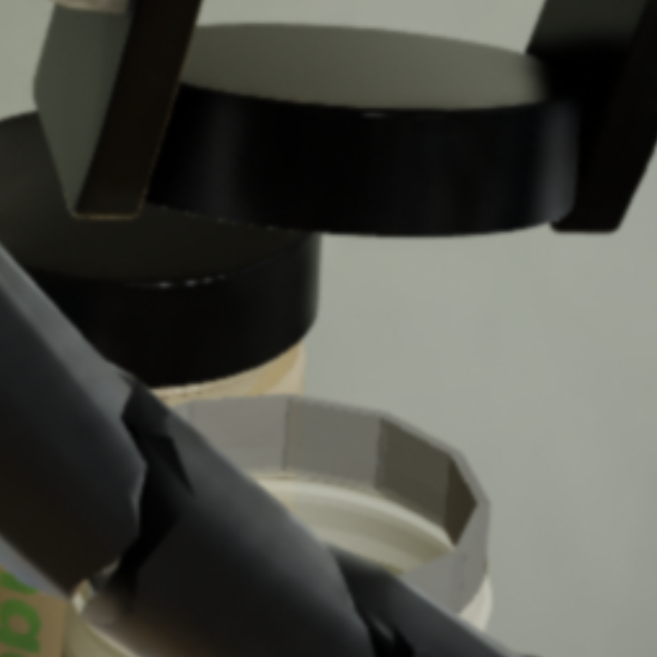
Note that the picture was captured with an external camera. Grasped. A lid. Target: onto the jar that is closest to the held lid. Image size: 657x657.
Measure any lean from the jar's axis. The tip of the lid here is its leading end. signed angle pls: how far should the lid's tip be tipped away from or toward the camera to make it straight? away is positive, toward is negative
+15°

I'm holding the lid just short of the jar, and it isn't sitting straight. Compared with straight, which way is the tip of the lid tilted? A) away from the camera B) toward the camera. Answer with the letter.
B

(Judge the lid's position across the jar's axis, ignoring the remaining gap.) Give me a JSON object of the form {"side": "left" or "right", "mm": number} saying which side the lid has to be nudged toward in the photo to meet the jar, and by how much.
{"side": "left", "mm": 3}

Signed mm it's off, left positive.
-3 mm

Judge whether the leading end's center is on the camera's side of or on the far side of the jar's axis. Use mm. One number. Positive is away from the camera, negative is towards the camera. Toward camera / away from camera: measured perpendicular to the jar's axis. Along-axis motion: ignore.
-1

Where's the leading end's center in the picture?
(335, 186)

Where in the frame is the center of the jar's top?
(286, 491)

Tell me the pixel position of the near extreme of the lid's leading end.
(333, 235)

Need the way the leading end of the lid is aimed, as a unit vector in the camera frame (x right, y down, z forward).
[-0.06, 0.97, 0.23]

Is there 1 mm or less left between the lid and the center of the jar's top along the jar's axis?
no

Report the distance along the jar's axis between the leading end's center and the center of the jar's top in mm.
38 mm

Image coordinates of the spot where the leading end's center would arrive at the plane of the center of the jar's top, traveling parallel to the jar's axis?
(312, 495)

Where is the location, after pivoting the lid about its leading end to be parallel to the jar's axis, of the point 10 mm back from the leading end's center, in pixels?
(341, 101)

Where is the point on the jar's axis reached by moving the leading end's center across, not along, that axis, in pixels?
(308, 182)
